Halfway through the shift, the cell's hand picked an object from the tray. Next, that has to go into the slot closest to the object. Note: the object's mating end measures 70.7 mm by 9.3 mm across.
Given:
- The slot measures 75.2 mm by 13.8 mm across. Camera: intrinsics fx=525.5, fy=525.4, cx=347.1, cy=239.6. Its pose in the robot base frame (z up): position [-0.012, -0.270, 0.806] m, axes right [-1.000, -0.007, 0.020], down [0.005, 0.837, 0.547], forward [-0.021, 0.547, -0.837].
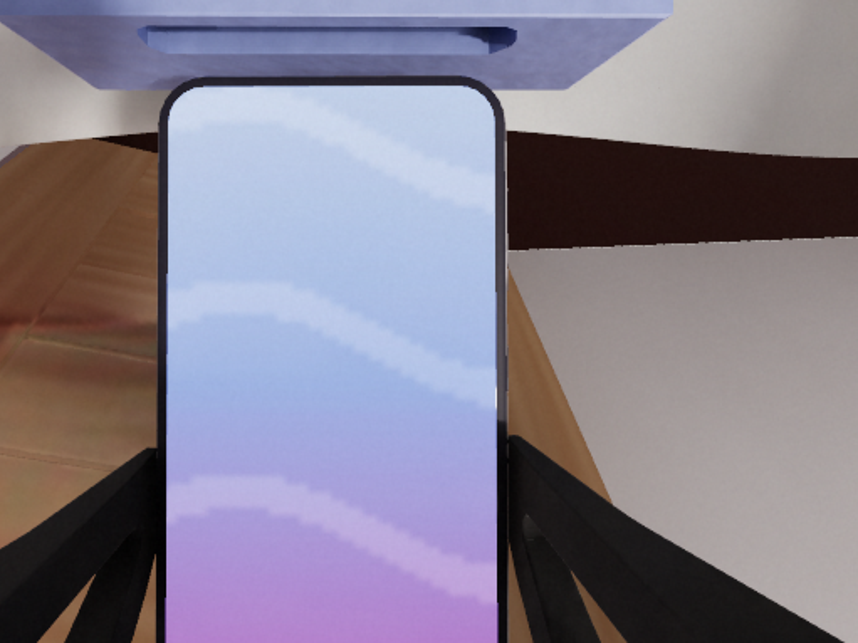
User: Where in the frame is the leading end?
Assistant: (333,77)
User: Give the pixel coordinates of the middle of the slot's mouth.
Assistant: (330,41)
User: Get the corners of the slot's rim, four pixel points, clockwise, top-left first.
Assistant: (129,25), (525,27), (502,54), (154,53)
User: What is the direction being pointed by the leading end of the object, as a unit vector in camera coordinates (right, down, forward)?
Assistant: [0.00, -1.00, 0.02]
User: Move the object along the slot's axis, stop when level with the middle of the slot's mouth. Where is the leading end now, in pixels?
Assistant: (333,44)
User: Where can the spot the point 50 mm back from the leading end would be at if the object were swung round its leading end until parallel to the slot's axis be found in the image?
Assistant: (334,322)
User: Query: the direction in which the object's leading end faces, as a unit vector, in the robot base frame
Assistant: [-0.01, -0.83, -0.56]
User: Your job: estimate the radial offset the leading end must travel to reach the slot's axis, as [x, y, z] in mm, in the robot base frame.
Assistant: [0.5, -0.9, 1.2]
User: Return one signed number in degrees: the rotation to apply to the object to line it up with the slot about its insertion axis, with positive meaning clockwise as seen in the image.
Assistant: 2
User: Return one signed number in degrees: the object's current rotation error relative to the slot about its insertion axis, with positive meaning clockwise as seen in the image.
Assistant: -2
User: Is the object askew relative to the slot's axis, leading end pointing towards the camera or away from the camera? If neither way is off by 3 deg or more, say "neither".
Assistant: neither
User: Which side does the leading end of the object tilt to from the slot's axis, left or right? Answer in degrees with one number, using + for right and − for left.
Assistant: 1
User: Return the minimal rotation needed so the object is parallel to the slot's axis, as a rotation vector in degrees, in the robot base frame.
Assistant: [1, 0, 0]
